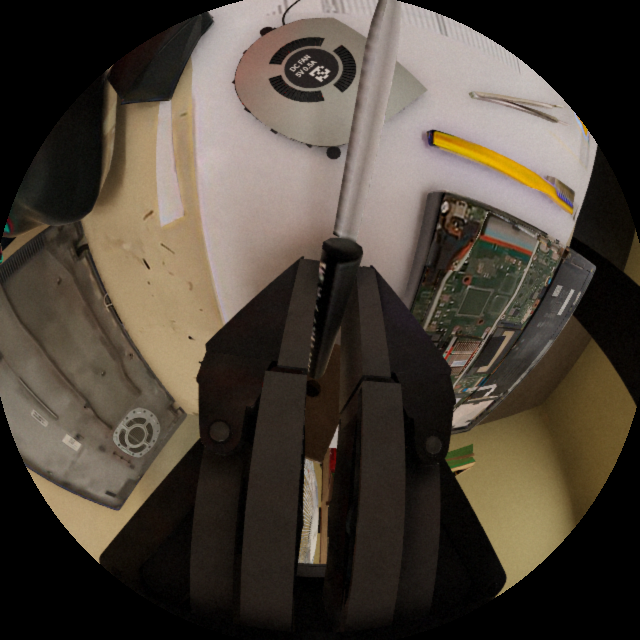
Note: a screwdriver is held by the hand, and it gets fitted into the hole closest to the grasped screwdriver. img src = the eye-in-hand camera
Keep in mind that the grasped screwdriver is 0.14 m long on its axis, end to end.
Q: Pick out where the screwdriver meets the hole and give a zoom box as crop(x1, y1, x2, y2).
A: crop(270, 320, 370, 420)
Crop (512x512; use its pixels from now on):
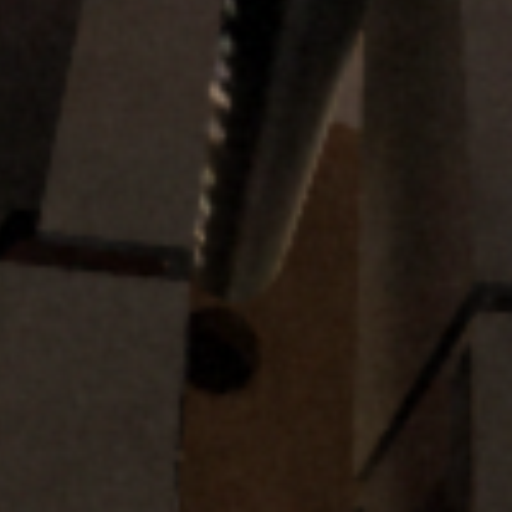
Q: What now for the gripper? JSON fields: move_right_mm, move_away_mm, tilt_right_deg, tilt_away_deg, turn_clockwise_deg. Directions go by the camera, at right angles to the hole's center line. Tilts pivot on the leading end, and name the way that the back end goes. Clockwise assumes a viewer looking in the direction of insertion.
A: {"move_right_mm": 0.3, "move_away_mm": 0.4, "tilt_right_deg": -1, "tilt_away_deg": -2, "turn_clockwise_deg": 0}
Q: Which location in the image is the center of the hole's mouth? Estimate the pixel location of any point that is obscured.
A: [216, 349]
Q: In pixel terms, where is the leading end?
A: [231, 252]
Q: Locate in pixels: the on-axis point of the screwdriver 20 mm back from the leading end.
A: [255, 146]
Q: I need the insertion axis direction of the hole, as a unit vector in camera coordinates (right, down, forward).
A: [-0.09, 0.60, 0.79]
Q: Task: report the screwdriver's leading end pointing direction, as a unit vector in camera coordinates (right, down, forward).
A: [-0.11, 0.62, 0.78]
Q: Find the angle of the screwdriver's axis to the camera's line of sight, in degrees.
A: 27
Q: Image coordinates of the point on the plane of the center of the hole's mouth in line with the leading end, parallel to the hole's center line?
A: [214, 352]
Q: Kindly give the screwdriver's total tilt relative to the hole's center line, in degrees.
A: 2
